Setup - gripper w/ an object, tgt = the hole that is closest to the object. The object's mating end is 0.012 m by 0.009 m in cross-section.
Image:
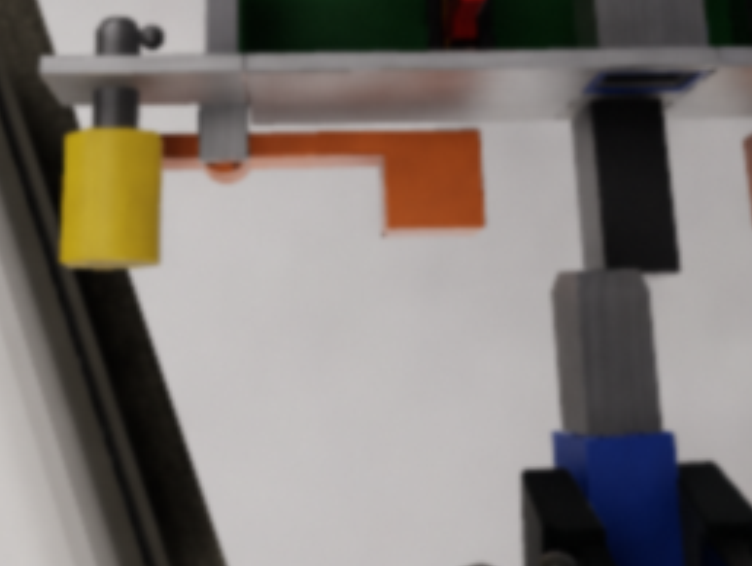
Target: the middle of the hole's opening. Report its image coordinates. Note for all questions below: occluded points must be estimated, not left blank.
(645, 82)

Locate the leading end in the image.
(597, 269)

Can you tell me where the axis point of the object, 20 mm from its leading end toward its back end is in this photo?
(609, 409)

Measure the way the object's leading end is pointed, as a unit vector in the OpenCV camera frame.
[-0.04, -0.97, 0.24]

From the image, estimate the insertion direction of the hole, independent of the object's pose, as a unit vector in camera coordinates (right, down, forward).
[-0.02, -0.95, 0.32]

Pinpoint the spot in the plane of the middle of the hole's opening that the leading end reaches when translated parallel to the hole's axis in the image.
(582, 86)

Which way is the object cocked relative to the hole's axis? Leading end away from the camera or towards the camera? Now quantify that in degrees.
5° towards

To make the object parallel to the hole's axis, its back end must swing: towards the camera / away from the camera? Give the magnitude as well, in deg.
5° towards

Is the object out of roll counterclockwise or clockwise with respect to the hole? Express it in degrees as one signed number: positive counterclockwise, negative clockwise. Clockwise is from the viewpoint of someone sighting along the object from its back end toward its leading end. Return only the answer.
-11

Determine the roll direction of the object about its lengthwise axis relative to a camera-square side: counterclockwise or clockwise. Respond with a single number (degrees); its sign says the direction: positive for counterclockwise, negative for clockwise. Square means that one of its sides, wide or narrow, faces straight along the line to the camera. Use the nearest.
-25

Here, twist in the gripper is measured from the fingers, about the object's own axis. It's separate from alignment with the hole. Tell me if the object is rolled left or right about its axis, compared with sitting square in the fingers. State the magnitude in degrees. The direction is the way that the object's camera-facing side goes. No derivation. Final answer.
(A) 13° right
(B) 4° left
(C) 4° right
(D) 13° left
A

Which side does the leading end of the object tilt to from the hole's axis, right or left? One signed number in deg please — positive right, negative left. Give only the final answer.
0

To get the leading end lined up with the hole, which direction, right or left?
right

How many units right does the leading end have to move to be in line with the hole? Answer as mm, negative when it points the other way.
9.6
